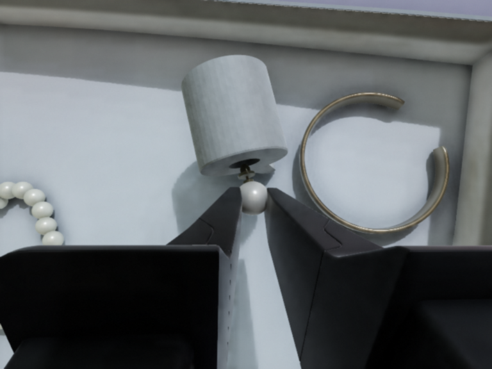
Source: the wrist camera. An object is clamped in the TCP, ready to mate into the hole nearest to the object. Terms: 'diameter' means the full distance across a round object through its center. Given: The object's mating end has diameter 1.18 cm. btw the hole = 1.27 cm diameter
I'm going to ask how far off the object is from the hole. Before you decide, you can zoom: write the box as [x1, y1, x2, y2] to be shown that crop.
[190, 150, 290, 250]
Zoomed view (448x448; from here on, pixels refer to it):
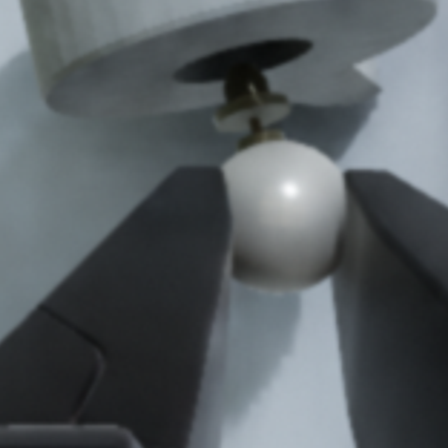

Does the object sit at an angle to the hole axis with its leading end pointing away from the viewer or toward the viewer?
away

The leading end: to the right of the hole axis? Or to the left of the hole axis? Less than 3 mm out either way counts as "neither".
neither
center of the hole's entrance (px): (242, 61)
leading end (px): (239, 65)
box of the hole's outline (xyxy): [172, 38, 312, 83]
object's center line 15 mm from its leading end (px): (282, 228)
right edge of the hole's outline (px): (313, 44)
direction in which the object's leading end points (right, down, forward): [-0.24, -0.94, 0.25]
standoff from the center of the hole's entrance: 0.3 mm
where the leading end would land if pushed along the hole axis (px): (239, 61)
